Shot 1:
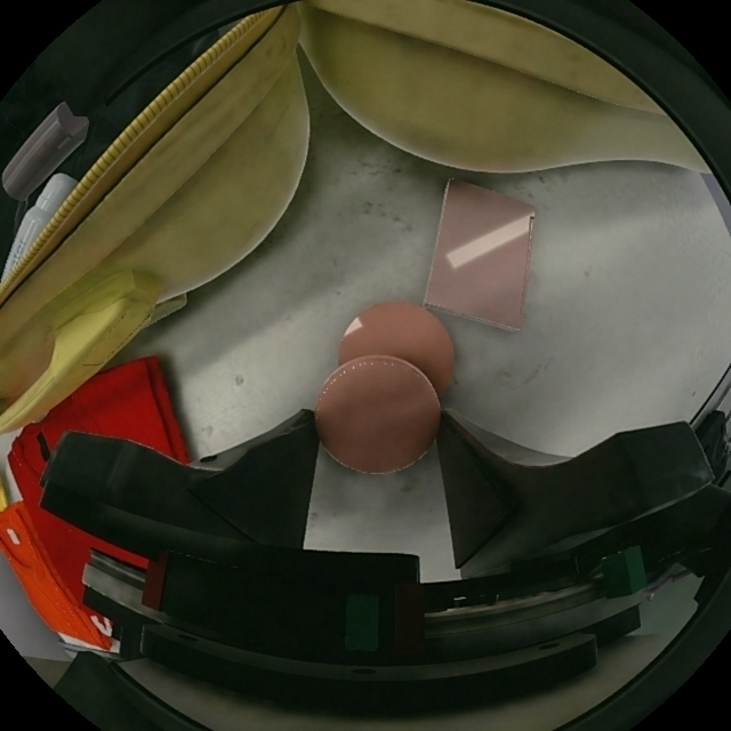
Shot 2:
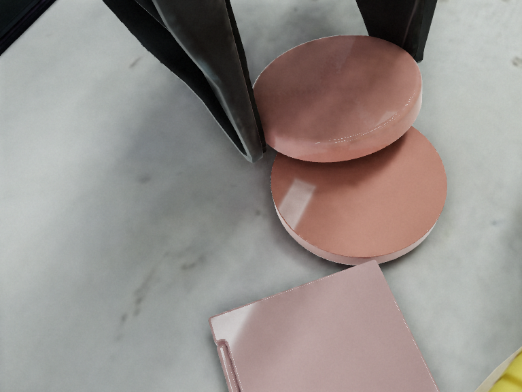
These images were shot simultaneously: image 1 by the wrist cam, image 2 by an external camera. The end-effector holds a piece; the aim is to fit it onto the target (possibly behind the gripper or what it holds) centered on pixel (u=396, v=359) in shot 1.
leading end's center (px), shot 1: [377, 414]
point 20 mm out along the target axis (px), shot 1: [399, 359]
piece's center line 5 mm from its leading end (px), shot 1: [377, 418]
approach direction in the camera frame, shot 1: [0.04, -0.02, 1.00]
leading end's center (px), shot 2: [335, 102]
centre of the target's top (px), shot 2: [357, 177]
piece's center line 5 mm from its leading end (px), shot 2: [333, 90]
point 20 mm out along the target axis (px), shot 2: [361, 140]
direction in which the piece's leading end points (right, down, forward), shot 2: [0.21, 0.65, 0.73]
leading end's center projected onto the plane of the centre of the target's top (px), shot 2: [334, 114]
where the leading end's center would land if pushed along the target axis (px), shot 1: [377, 412]
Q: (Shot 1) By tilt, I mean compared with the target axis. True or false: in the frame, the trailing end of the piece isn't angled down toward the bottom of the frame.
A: False
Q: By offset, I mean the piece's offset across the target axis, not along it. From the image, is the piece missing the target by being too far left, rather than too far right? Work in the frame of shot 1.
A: Yes
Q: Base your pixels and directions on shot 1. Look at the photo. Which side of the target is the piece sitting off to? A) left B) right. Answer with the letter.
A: A
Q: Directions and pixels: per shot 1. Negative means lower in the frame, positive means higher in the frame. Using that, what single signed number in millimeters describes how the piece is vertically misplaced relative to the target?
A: -25 mm
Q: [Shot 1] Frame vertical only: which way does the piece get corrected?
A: Toward the top
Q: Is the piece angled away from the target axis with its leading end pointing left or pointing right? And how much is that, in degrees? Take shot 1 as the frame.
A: 1° left
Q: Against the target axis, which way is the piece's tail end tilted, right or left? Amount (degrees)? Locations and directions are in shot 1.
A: 1° right
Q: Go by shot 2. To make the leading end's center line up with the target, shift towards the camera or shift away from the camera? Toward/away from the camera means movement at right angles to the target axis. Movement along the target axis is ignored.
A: towards
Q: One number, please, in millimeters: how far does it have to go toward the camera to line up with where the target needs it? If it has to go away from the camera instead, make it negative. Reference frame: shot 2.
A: +25 mm
